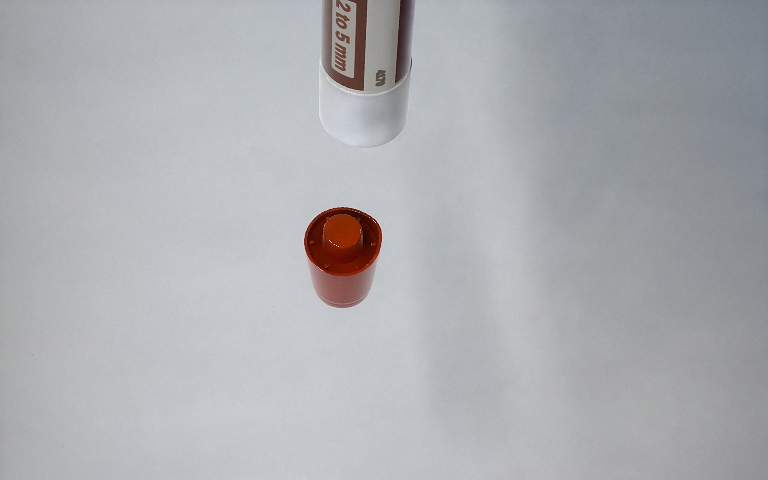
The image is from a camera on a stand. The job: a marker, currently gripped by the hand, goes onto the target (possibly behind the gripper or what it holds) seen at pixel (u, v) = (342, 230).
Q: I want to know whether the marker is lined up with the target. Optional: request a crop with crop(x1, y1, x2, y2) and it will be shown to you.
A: crop(180, 0, 610, 430)
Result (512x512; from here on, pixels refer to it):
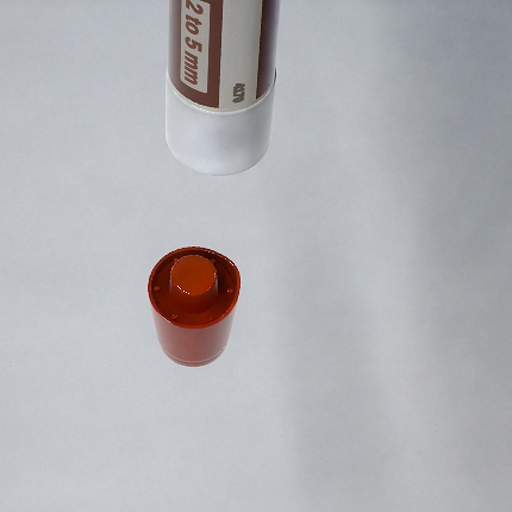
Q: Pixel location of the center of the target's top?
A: (193, 274)
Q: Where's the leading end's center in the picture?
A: (218, 135)
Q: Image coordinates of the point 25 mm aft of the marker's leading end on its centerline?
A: (222, 34)
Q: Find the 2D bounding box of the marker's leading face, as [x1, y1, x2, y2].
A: [165, 94, 271, 177]
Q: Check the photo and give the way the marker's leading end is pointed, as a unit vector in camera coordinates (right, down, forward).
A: [-0.04, 0.56, 0.83]
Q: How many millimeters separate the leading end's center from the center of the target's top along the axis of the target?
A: 59.5 mm
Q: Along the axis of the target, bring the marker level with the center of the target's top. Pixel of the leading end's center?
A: (214, 292)
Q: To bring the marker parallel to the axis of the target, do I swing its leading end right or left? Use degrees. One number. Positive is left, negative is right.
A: -0.7
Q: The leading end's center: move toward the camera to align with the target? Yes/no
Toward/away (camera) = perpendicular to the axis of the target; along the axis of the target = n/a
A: no
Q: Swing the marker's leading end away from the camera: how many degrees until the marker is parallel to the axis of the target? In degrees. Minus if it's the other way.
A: 7.8
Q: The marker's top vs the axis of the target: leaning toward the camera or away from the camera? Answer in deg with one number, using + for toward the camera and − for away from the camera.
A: -7.8
